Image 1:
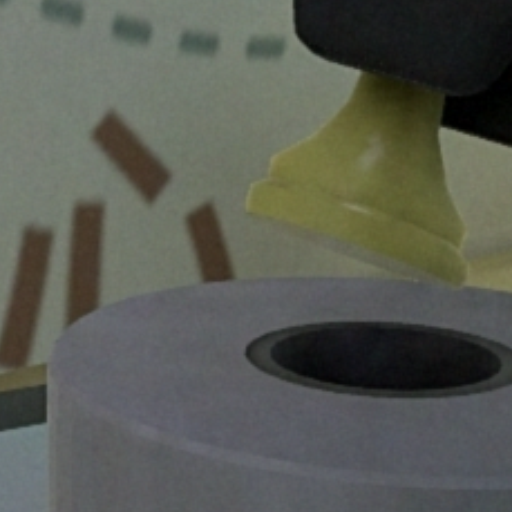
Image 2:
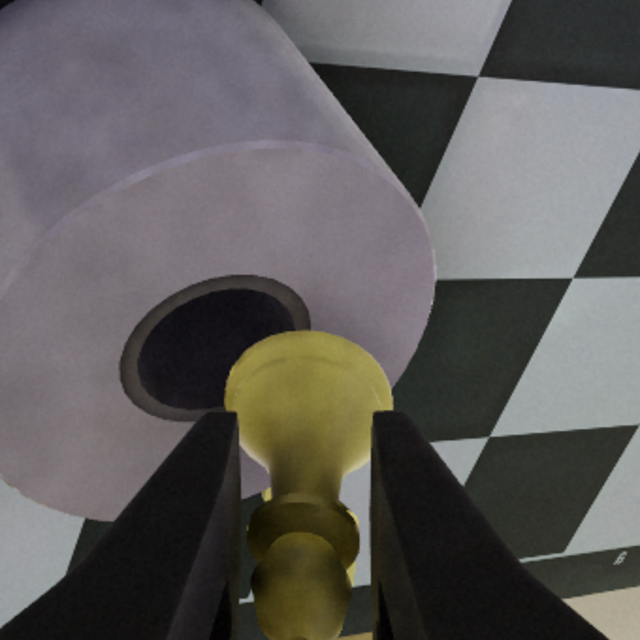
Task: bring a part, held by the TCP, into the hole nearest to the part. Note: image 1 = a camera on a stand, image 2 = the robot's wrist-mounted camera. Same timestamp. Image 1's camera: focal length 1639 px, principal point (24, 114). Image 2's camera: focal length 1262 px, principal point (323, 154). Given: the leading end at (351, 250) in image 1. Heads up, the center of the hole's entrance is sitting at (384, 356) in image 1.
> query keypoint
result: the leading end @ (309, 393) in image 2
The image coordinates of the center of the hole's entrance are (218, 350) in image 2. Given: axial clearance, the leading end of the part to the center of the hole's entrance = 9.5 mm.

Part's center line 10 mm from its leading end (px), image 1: (396, 122)
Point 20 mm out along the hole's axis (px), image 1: (394, 98)
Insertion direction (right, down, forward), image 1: [-0.01, 0.99, 0.14]
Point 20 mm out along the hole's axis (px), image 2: (289, 494)
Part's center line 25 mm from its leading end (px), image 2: (308, 591)
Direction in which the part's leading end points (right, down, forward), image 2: [-0.01, -0.50, 0.87]
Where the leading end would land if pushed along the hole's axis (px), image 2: (274, 331)
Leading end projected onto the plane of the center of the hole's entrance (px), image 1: (346, 376)
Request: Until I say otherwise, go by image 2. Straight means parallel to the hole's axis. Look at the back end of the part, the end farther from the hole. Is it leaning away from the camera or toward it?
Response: Toward it
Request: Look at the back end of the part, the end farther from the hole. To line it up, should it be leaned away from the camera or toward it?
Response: Away
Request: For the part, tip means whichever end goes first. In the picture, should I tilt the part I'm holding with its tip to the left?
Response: Yes
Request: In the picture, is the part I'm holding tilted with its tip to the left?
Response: No
